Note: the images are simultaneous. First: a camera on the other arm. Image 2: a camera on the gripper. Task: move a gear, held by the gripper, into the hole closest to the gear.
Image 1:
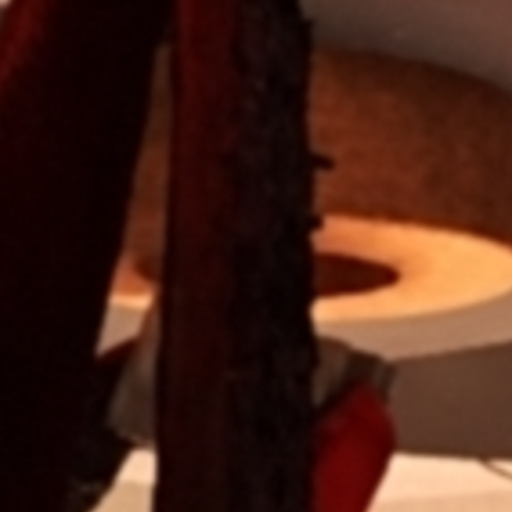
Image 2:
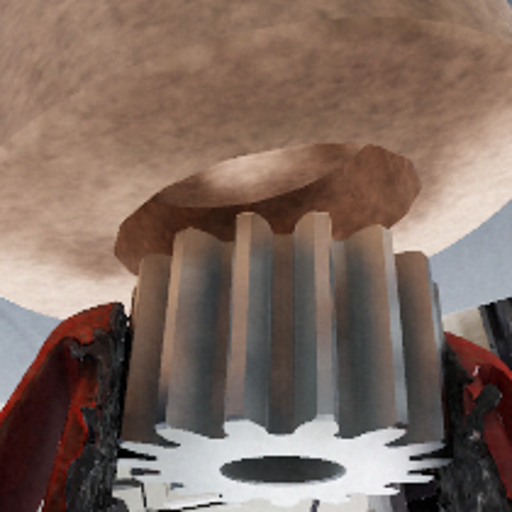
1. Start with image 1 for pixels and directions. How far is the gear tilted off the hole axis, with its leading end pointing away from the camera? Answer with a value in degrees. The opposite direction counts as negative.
-3
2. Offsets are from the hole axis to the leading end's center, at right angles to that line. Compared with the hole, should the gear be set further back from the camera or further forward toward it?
Further forward
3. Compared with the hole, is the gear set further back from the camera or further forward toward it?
Further back
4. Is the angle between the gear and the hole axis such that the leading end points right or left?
Right
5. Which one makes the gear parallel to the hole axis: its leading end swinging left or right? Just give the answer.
Left
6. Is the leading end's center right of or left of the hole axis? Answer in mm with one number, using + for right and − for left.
2
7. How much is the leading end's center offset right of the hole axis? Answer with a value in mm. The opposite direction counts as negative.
2
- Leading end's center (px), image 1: (275,332)
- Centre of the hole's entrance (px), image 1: (266,275)
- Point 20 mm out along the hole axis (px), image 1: (262,389)
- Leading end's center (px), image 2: (285,296)
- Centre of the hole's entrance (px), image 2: (270,228)
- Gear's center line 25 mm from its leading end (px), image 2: (283,469)
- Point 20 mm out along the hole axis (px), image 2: (303,362)
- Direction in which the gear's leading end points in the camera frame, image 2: [0.06, -0.73, 0.68]
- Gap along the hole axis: 10 mm
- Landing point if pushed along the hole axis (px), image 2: (270,234)
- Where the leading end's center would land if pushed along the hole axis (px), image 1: (277,277)
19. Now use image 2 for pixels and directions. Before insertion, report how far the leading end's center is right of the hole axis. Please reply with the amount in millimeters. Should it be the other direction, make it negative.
0
